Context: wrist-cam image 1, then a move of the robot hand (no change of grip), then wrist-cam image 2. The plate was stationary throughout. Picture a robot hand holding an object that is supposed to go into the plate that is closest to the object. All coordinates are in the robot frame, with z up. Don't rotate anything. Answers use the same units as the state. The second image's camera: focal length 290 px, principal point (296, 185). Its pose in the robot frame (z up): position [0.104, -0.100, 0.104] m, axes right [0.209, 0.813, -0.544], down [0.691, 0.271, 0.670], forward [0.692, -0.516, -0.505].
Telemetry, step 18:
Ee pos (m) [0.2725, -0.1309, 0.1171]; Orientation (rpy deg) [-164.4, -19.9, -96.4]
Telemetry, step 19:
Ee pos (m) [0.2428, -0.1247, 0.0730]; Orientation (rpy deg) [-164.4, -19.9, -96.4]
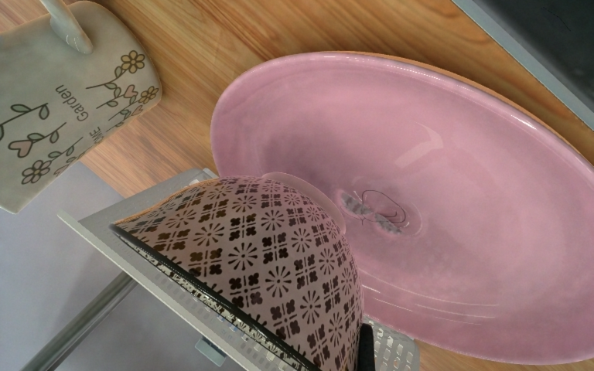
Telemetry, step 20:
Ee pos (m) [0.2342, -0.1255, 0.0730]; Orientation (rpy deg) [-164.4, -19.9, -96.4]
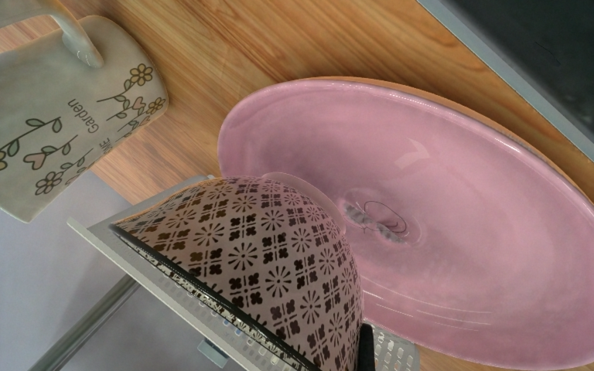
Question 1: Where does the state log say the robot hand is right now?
[0.2342, -0.1255, 0.0730]
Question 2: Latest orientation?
[-164.4, -19.9, -96.4]
